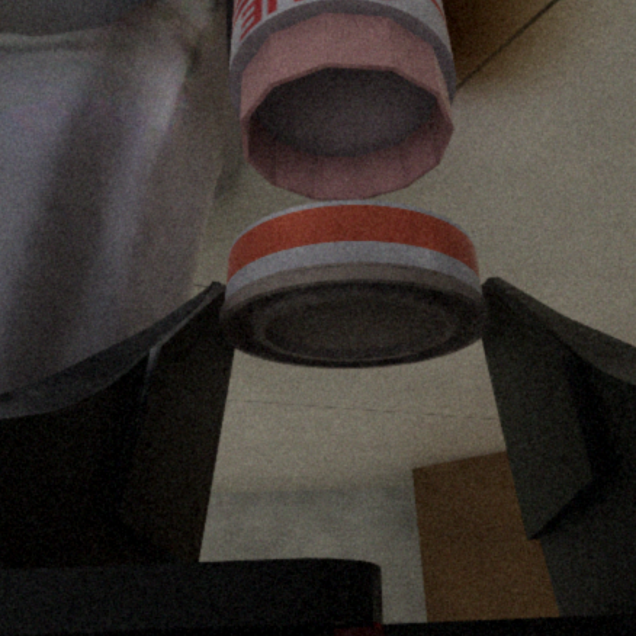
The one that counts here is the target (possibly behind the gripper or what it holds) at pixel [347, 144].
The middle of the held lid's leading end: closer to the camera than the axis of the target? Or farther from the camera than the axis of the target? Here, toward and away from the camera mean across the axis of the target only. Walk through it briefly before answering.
Leading end at (354, 265), target at (347, 144)
Gap along the axis ≈ 33.5 mm
Pushed straight on, it lands at (347, 168)
Its miss has a component of 23.9 px farther from the camera
Scale that way ≈ 2.08 px/mm
Offset = 23.9 / 2.08 = 11.5 mm
Answer: Farther
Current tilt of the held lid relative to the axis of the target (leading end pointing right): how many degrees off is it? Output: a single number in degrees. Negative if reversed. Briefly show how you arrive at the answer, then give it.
Leading end at (354, 265)
20 mm back along its center line: (356, 333)
If it were straight, that would be at (358, 333)
The difference has a component of 2.5 px left
At about 3.79 px/mm, that's 2.5 / 3.79 = 0.7 mm
Its rear end leans asin(0.7 / 20) = 2° that way, so its leading end points right
Answer: +2
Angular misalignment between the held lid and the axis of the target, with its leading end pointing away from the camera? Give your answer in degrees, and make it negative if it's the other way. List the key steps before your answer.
Leading end at (354, 265)
20 mm back along its center line: (356, 333)
If it were straight, that would be at (358, 333)
The difference has a component of 0.1 px farther from the camera
At about 1.23 px/mm, that's 0.1 / 1.23 = 0.1 mm
Its rear end leans asin(0.1 / 20) = 0° that way
Answer: 0
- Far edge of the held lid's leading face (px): (357, 309)
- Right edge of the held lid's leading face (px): (476, 261)
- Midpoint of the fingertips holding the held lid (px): (354, 277)
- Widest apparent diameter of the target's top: 213 px
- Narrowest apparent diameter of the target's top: 137 px
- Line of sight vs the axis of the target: 51°
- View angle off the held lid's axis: 64°
